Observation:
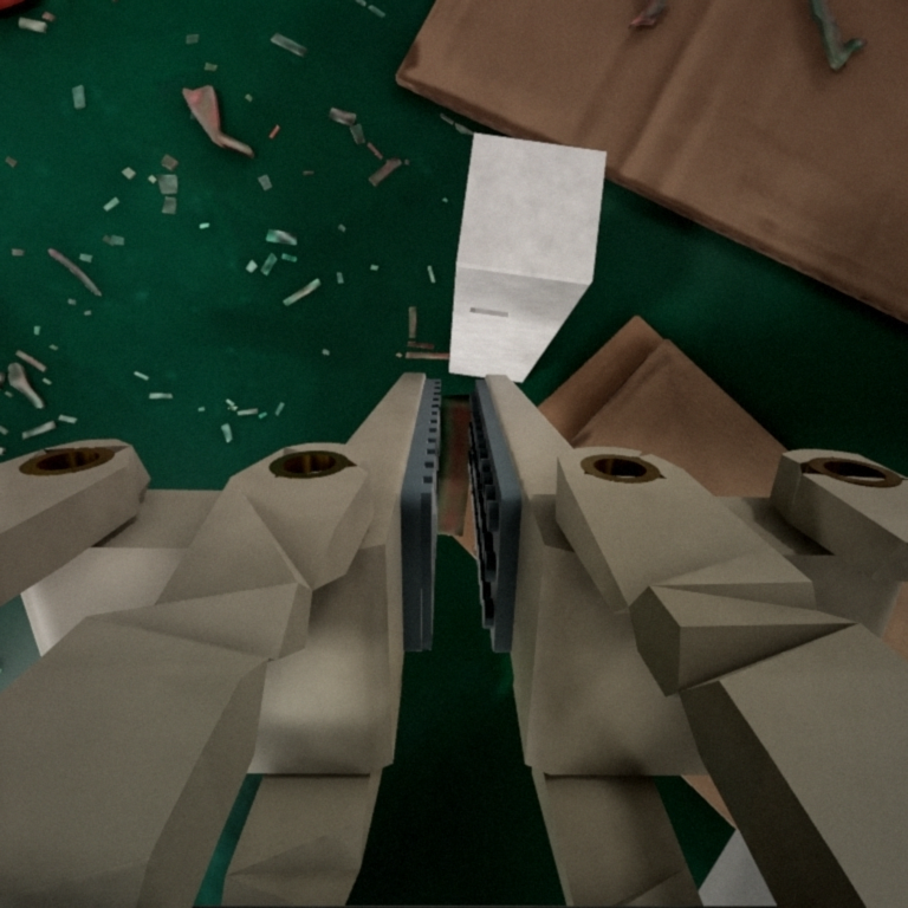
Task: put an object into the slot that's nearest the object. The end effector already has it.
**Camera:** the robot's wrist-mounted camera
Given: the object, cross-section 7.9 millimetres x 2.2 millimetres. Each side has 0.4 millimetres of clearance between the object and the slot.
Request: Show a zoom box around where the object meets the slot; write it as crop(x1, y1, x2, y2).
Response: crop(300, 250, 590, 540)
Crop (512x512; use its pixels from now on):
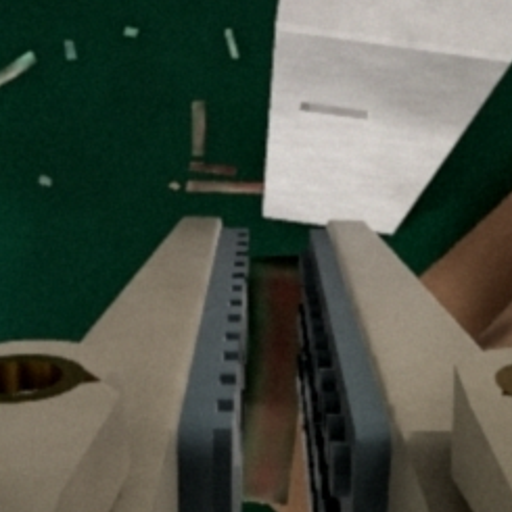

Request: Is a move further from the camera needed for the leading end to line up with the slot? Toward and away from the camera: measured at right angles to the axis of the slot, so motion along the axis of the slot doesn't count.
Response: Yes

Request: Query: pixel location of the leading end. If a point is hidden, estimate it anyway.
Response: (285, 251)

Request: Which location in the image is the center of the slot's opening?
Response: (334, 111)

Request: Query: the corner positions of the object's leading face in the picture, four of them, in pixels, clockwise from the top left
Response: (251, 246), (318, 253), (318, 257), (252, 250)

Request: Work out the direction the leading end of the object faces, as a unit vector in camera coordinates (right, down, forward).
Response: [0.11, -0.99, 0.10]

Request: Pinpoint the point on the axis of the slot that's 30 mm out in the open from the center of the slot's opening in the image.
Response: (303, 349)

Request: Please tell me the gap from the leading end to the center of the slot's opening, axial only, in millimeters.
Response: 19.1

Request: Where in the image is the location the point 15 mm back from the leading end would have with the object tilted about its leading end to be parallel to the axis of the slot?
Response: (268, 376)

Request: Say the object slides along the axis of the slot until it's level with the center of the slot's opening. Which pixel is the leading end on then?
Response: (305, 97)
